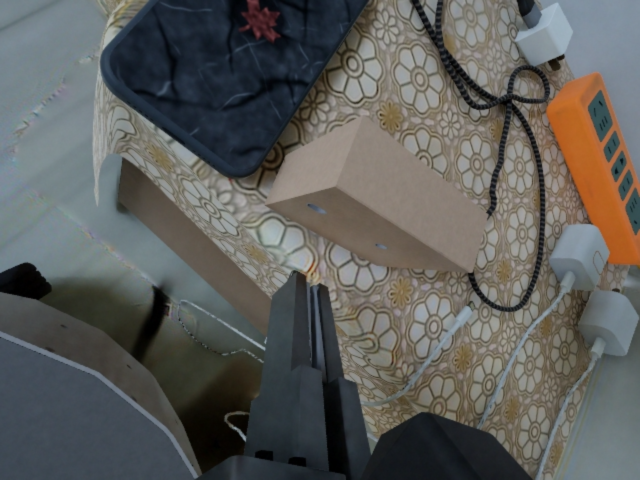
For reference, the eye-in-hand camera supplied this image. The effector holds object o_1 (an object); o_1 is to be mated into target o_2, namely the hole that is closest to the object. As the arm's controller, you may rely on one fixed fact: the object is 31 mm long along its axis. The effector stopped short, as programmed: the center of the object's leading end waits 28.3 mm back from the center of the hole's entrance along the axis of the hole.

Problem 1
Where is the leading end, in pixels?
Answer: (299, 272)

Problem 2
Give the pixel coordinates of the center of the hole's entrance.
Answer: (316, 208)

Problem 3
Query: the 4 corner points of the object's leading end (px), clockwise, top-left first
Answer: (291, 268), (293, 269), (306, 275), (304, 275)

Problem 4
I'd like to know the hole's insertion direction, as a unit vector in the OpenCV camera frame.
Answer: [0.35, -0.91, 0.23]

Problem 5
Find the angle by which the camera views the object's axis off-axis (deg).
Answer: 83

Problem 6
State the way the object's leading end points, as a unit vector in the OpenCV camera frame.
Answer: [0.37, -0.90, 0.23]

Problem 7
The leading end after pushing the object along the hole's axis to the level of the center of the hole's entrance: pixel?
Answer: (323, 210)

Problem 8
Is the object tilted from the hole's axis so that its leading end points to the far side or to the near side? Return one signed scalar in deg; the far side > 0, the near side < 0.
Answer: 0

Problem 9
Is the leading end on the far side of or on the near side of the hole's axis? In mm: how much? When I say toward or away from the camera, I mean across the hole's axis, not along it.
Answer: 1.8 mm to the near side

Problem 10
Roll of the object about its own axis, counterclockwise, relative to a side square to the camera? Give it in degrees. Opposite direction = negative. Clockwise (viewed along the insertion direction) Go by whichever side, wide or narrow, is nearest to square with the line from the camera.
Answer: -27

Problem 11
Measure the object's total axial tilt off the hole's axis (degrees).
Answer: 1
